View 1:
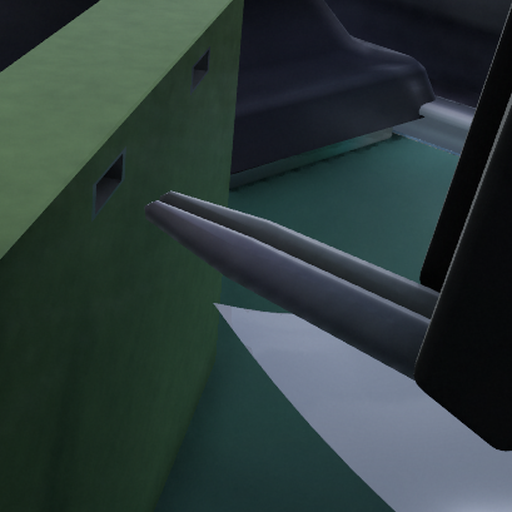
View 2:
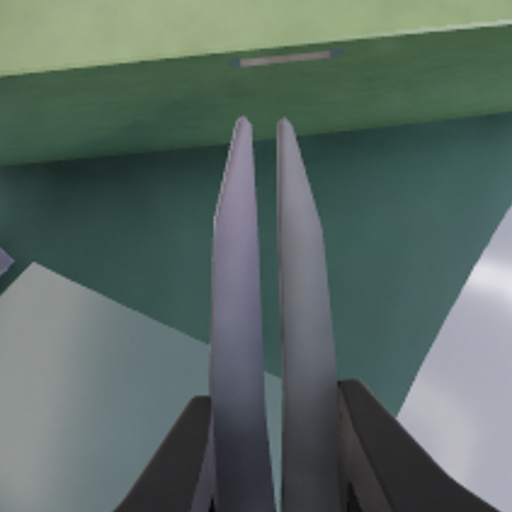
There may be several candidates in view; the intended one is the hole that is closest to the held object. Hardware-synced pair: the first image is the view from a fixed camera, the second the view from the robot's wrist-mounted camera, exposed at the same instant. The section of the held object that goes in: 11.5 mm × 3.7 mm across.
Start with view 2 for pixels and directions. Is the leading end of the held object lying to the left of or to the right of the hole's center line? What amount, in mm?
Left, 3.9 mm

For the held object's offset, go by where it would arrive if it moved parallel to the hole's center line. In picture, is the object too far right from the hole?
No

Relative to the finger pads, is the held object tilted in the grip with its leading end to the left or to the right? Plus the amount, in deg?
Left, 0.6°

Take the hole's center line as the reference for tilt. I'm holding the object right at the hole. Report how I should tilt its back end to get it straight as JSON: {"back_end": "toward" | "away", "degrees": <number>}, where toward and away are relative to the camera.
{"back_end": "toward", "degrees": 16.0}

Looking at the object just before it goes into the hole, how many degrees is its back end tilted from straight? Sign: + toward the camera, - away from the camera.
-16.0°

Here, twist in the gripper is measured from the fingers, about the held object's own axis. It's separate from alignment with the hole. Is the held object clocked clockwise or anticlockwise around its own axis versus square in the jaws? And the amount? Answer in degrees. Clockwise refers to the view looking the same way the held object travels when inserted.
Clockwise, 7.2°

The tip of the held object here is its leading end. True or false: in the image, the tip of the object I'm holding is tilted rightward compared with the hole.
True

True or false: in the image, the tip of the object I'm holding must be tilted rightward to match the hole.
False

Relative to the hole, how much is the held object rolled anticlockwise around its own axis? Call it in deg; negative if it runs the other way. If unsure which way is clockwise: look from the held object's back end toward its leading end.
-6.2
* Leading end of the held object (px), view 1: (150, 200)
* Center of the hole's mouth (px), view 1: (109, 182)
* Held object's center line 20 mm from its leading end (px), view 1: (284, 265)
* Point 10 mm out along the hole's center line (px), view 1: (178, 193)
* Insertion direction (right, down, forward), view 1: [-0.97, -0.13, 0.18]
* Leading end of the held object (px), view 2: (263, 114)
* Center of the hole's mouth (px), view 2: (286, 58)
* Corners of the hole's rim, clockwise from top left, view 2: (240, 59), (334, 50), (331, 57), (240, 66)
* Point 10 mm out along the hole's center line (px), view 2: (295, 133)
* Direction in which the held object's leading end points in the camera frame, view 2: [-0.03, -1.00, -0.08]
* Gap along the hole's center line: 7.1 mm
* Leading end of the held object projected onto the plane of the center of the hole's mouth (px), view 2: (257, 61)
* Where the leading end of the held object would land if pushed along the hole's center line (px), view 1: (100, 193)
